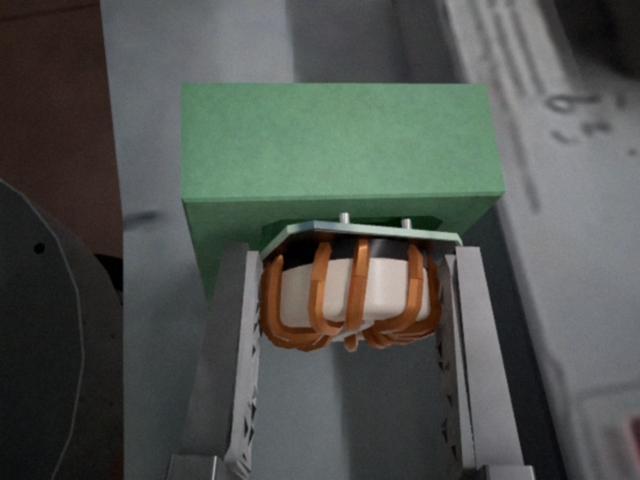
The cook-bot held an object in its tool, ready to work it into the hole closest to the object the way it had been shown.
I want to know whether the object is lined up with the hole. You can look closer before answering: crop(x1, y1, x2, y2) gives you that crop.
crop(140, 60, 520, 440)
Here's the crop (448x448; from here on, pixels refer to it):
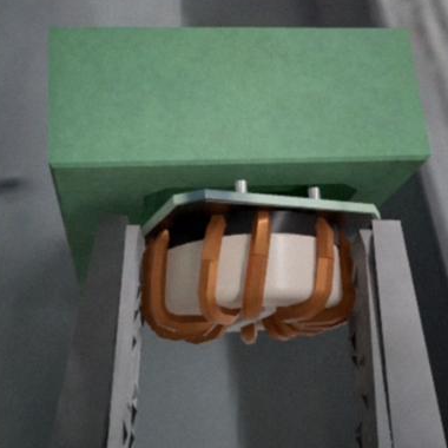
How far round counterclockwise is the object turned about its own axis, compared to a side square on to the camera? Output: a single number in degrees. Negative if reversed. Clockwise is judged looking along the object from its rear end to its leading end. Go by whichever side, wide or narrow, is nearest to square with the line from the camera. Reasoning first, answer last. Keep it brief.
Across its leading end, its midline runs from (202, 208) to (279, 214)
Square to the camera, that would run from (199, 214) to (284, 208)
So it's rolled about 26° clockwise
Answer: -26
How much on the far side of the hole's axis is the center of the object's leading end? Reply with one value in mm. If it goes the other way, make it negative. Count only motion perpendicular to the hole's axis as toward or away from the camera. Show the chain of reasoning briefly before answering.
Leading end at (241, 211), hole at (239, 220)
Gap along the axis ≈ 2.1 mm
Pushed straight in, it lands at (240, 199)
Its miss has a component of 20.7 px closer to the camera
Scale that way ≈ 1.73 px/mm
Offset = 20.7 / 1.73 = 12.0 mm
Answer: -12.0
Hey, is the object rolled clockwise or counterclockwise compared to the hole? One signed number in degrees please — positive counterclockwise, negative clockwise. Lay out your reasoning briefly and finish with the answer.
Across its leading end, its midline runs from (202, 208) to (279, 214)
Matched to the hole, that would run from (199, 212) to (283, 210)
So it's rolled about 16° clockwise
Answer: -16
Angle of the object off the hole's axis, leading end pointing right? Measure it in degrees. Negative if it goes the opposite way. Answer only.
1
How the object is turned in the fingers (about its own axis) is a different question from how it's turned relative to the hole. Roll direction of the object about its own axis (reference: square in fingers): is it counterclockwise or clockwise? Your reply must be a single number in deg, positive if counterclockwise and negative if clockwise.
-24
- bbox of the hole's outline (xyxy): [138, 182, 364, 251]
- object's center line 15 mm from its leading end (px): (248, 295)
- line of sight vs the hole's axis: 72°
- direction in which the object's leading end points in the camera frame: [-0.06, -0.95, 0.32]
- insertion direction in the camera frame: [-0.07, -0.95, 0.32]
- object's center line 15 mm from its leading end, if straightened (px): (249, 295)
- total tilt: 1°
